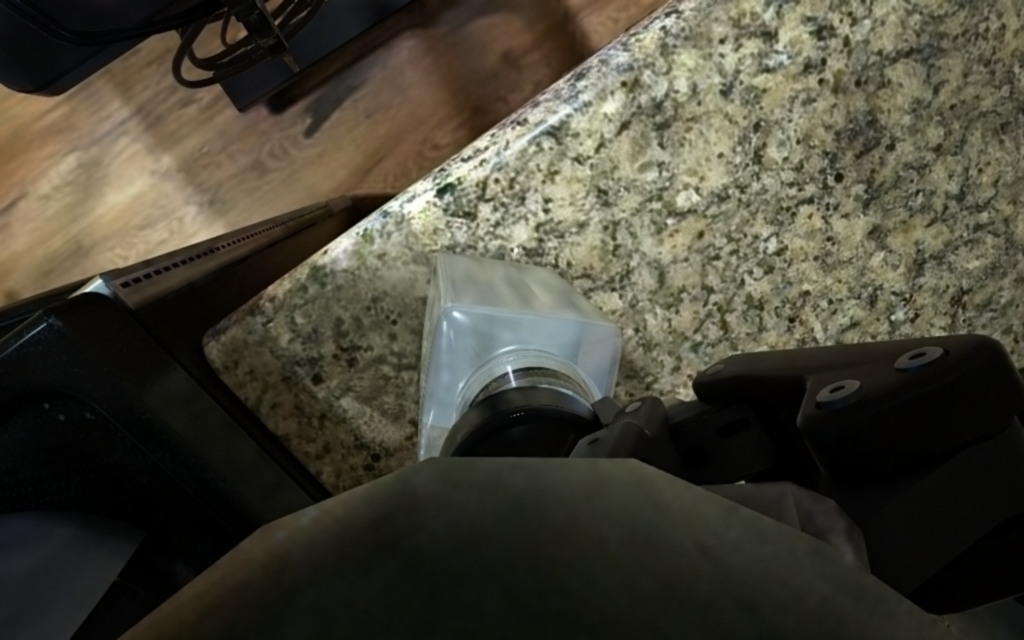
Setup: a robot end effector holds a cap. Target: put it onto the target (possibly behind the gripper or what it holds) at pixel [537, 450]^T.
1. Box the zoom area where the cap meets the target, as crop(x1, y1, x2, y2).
crop(330, 290, 680, 640)
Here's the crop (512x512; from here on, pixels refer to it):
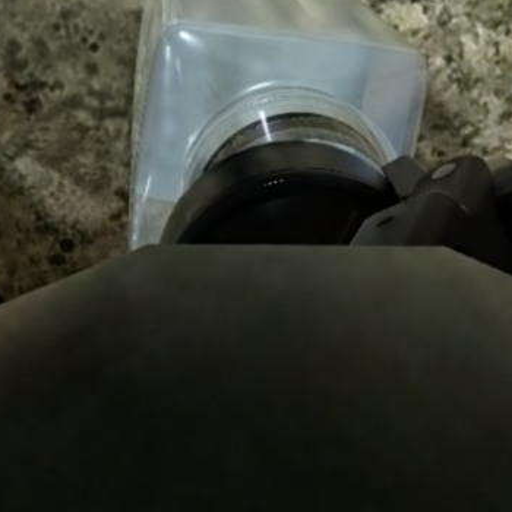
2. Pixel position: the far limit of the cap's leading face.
[326, 372]
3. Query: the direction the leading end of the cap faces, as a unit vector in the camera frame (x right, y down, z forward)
[-0.11, -0.21, 0.97]
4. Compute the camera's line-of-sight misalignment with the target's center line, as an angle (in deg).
31°
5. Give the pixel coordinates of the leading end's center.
[288, 263]
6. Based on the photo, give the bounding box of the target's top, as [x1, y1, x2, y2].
[194, 133, 409, 329]
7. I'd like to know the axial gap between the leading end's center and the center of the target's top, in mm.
10.7 mm
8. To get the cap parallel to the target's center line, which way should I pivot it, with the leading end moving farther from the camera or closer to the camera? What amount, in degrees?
Closer, 4°
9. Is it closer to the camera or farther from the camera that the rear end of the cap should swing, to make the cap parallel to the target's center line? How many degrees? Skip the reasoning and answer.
Farther, 4°
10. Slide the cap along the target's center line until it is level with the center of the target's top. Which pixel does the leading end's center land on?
[279, 238]
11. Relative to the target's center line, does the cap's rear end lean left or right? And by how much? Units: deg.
Left, 1°
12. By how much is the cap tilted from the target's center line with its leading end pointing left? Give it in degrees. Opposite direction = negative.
-1
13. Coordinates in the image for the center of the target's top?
[304, 235]
